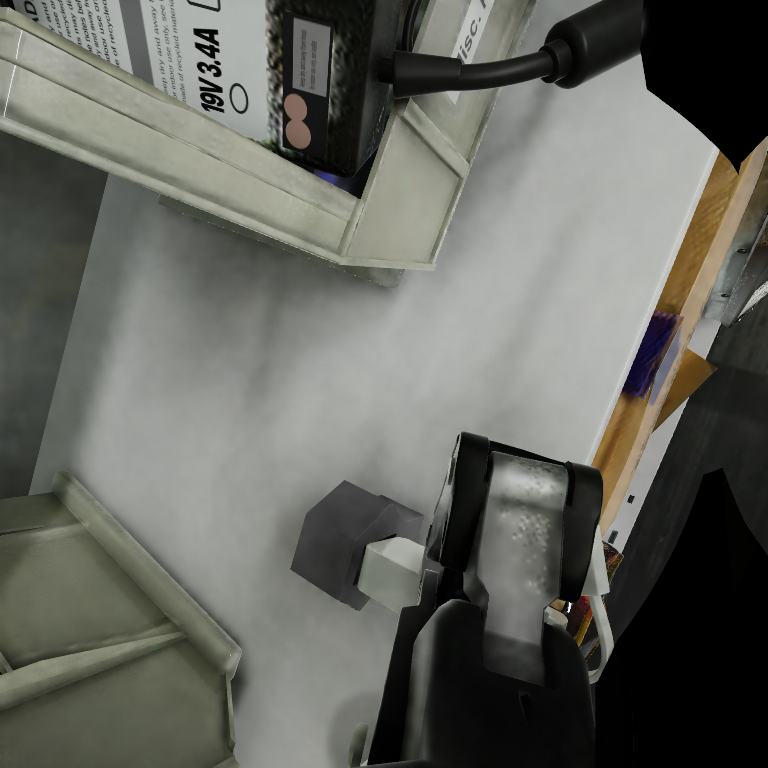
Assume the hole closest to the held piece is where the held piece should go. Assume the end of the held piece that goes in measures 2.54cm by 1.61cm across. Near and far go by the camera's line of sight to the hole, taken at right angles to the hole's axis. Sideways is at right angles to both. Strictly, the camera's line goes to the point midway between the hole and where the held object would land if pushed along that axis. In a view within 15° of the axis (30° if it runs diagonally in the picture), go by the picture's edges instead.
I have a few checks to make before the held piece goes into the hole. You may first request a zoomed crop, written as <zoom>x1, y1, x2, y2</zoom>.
<zoom>300, 460, 450, 610</zoom>
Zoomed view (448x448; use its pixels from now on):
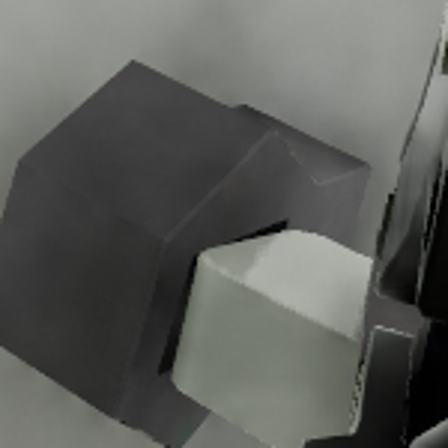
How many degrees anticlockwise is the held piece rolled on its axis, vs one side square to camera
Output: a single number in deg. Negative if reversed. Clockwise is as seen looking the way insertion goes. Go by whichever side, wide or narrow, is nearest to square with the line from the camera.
25
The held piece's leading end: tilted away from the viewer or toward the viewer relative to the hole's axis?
away
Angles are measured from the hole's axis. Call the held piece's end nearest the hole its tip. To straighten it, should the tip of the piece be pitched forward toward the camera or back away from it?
The tip should be pitched forward toward the camera.
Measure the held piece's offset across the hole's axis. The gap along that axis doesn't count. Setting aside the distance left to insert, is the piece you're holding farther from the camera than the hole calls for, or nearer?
Nearer
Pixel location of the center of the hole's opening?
[226, 293]
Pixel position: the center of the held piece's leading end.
[232, 297]
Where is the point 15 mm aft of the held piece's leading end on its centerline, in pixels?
[324, 347]
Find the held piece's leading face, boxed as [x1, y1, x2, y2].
[161, 226, 296, 375]
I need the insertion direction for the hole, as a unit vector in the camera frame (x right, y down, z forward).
[-0.82, -0.28, 0.50]
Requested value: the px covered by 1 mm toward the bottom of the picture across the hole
7.6
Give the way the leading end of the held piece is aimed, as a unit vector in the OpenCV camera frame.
[-0.76, -0.19, 0.62]
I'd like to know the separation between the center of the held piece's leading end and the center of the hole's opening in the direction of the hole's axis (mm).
6.7 mm
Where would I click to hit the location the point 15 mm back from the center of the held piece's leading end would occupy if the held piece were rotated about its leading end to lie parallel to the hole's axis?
[330, 353]
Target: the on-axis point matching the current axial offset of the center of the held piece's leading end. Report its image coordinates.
[266, 315]
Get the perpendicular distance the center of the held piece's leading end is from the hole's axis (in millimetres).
13.3 mm
